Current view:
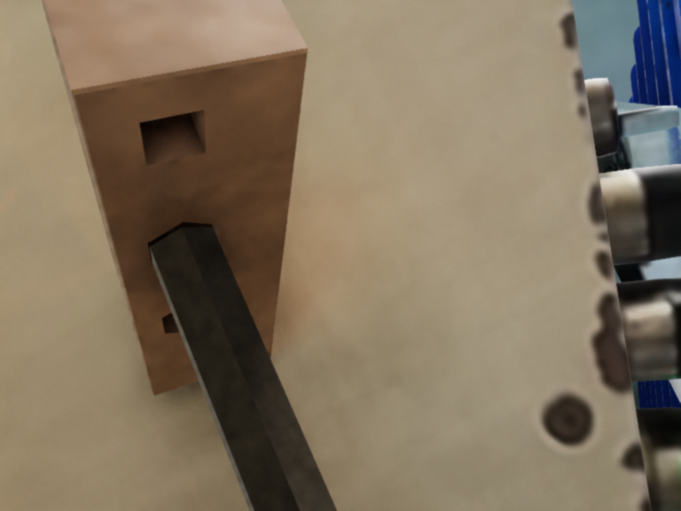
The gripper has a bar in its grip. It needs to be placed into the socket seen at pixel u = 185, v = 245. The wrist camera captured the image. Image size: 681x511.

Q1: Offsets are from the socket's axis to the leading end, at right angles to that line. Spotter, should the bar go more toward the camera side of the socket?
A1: No

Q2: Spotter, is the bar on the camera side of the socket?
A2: Yes

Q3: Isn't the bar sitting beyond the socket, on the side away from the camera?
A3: No

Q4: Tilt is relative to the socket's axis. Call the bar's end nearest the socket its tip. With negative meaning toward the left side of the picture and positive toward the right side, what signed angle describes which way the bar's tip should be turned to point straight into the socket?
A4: +2.6°

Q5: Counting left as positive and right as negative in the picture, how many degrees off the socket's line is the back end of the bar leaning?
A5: -2.6°

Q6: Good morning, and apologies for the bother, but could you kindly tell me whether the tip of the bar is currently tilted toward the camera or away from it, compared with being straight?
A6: Toward

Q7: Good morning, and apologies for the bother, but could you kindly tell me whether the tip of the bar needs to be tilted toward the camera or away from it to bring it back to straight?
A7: Away
